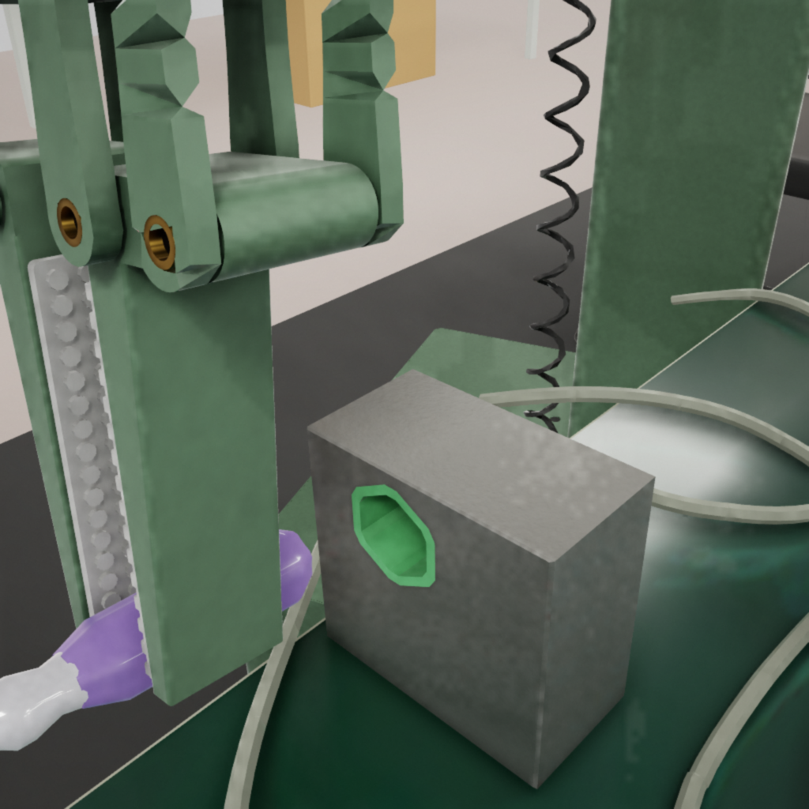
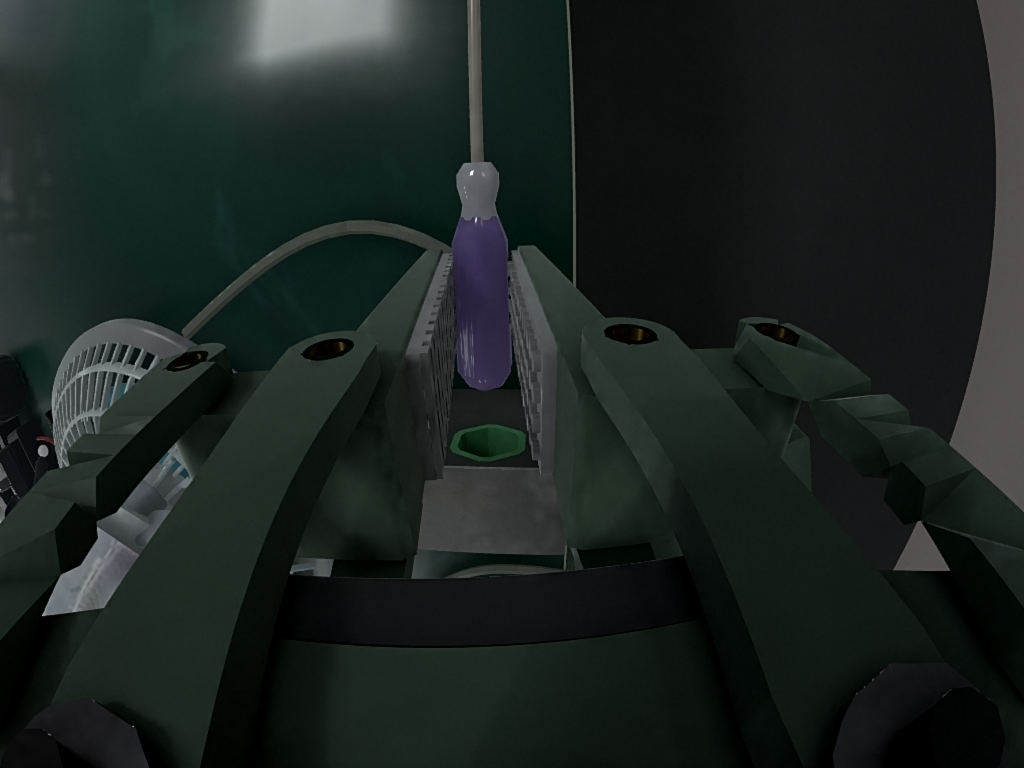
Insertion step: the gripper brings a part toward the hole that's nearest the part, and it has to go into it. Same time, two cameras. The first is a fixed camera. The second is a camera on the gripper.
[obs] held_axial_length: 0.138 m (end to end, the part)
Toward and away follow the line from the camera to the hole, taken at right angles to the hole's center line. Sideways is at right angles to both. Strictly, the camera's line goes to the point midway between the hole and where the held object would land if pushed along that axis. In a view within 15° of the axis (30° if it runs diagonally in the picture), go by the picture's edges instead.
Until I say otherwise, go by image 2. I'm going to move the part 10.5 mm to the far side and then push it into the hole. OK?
Not yet. Swing the part's back end 4.9° to the far side, pivoting on its leading end. Then make that move, and guide it straight in.
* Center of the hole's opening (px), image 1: x=392, y=536
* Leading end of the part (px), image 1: x=295, y=554
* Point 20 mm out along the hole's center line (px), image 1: x=323, y=583
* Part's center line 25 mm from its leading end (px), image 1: x=187, y=614
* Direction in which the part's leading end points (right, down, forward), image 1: [0.69, -0.32, 0.65]
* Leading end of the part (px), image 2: x=486, y=382
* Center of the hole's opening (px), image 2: x=488, y=441
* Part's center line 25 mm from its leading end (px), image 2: x=482, y=299
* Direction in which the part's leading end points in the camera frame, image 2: [0.02, 0.90, 0.43]
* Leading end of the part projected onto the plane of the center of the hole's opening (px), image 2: x=489, y=457
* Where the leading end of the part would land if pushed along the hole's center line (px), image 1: x=386, y=495
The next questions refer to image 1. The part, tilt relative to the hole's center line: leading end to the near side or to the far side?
Far side
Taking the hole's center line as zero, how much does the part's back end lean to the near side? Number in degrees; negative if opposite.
3.7
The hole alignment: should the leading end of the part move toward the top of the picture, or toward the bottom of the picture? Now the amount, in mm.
8.0 mm down
